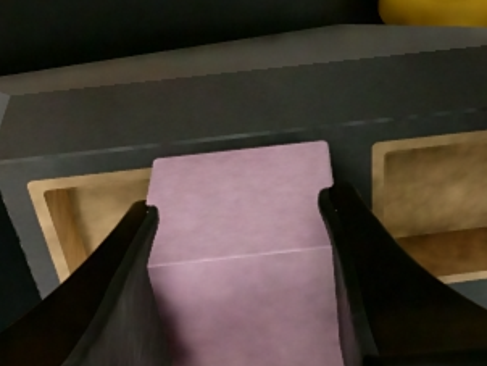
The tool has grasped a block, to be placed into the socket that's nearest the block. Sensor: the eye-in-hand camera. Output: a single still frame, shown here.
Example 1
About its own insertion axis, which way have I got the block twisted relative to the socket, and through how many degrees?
Counterclockwise, through 1.9 degrees.
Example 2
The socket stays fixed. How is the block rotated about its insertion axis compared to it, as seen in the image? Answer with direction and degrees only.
counterclockwise 1.9 degrees
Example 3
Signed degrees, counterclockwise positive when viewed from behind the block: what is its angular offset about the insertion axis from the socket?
+1.9
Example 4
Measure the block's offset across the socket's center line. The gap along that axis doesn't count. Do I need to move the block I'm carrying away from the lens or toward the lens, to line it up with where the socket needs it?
I need to move it away from the lens.
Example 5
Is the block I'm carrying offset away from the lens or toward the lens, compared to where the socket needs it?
It's offset toward the lens.
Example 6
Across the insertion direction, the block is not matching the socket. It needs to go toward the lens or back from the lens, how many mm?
Back from the lens, 10.8 mm.
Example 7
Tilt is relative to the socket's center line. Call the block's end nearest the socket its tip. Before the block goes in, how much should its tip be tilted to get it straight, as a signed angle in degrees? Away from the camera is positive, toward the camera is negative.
-1.8°
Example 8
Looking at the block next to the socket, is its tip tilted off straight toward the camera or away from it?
Its tip is tilted off away from the camera.
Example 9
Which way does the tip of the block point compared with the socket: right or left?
Right
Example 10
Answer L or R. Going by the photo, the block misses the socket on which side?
R
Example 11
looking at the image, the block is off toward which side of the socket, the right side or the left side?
the right side
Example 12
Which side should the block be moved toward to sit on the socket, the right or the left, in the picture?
left
